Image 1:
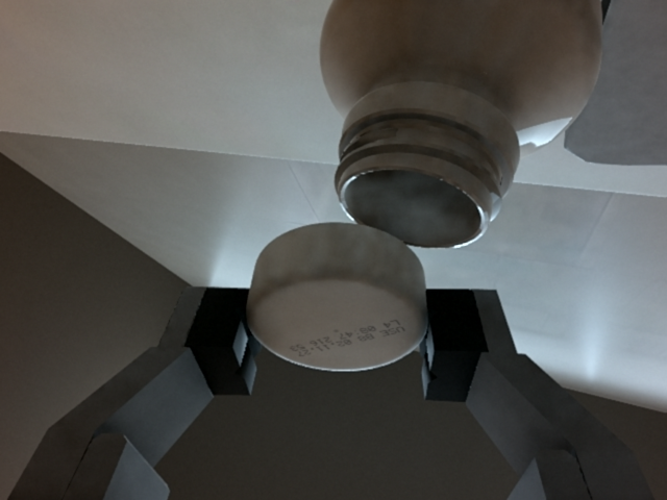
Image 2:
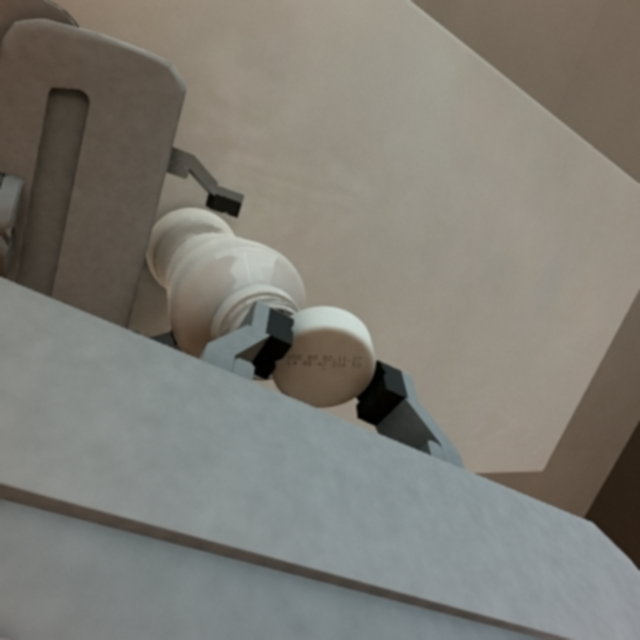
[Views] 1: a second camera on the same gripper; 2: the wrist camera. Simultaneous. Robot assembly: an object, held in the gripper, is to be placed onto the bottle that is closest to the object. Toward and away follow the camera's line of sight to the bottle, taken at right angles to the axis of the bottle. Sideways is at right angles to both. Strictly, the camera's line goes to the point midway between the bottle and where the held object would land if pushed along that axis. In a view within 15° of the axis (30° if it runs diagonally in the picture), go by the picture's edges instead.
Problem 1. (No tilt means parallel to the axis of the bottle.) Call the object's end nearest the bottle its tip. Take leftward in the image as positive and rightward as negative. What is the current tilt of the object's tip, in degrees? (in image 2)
-22.9°
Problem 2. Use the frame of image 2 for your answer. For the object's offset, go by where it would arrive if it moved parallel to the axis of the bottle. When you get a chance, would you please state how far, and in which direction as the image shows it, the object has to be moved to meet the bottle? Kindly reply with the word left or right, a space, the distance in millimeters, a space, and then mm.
left 13.2 mm
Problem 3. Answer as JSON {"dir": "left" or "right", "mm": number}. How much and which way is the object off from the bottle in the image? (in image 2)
{"dir": "right", "mm": 13.2}
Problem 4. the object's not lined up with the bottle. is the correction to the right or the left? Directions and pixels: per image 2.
to the left
